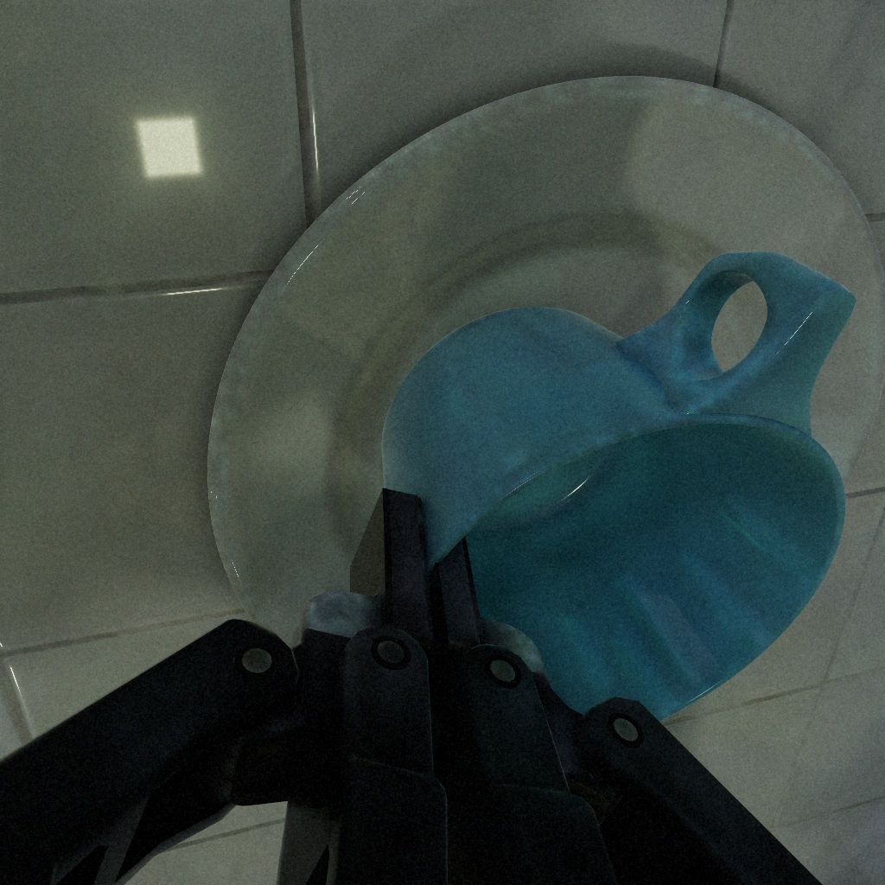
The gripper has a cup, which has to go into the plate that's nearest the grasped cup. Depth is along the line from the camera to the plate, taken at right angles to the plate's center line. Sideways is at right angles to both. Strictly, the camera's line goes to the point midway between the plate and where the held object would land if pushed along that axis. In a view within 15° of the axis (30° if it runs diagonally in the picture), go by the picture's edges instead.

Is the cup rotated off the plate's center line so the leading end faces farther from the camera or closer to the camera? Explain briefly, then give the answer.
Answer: Leading end at [509, 421]
50 mm back along its center line: [596, 557]
If it were straight, that would be at [594, 538]
The difference has a component of 18.1 px farther from the camera
At about 3.37 px/mm, that's 18.1 / 3.37 = 5.4 mm
Its tail end leans asin(5.4 / 50) = 6° that way, so its leading end points closer to the camera
So: closer
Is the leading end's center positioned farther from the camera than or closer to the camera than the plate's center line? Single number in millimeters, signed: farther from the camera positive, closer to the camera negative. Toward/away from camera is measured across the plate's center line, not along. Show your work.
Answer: Leading end at [509, 421], plate at [578, 461]
Gap along the axis ≈ 15.1 mm
Pushed straight in, it lands at [489, 394]
Its miss has a component of 107.1 px closer to the camera
Scale that way ≈ 2.8 px/mm
Offset = 107.1 / 2.8 = 38.2 mm
So: -38.2
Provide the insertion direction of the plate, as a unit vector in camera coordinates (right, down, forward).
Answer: [-0.28, -0.50, 0.82]
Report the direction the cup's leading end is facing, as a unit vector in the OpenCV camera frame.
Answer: [-0.31, -0.59, 0.75]
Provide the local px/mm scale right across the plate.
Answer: 3.4
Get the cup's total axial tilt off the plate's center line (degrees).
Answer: 7
